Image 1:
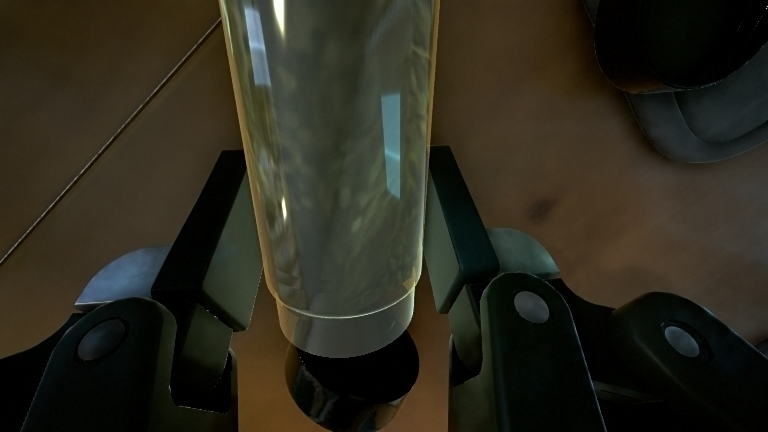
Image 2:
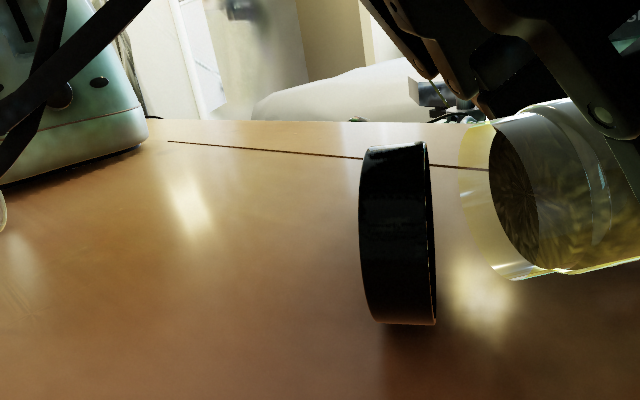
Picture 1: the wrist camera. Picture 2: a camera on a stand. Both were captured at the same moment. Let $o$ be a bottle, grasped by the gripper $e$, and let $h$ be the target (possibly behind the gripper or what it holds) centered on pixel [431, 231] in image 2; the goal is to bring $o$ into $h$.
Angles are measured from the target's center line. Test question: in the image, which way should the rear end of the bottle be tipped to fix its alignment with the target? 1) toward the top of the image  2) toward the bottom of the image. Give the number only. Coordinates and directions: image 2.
2
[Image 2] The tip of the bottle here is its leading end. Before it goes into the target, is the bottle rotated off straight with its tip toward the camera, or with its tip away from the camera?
It's rotated with its tip toward the camera.
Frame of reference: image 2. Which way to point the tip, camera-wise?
Away from the camera.
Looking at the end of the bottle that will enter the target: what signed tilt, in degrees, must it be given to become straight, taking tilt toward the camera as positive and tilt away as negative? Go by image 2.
-19°
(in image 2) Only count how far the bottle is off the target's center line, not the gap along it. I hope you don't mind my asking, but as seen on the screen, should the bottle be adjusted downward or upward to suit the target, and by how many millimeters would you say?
Downward, 6.7 mm
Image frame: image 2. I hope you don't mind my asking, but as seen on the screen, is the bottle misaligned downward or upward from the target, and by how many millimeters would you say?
Upward, 6.7 mm
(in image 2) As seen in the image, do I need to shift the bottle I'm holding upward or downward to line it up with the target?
downward
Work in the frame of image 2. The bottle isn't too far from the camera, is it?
Yes, it is.
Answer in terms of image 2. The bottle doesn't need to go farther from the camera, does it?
No, it doesn't.
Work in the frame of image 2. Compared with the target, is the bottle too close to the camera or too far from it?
Too far
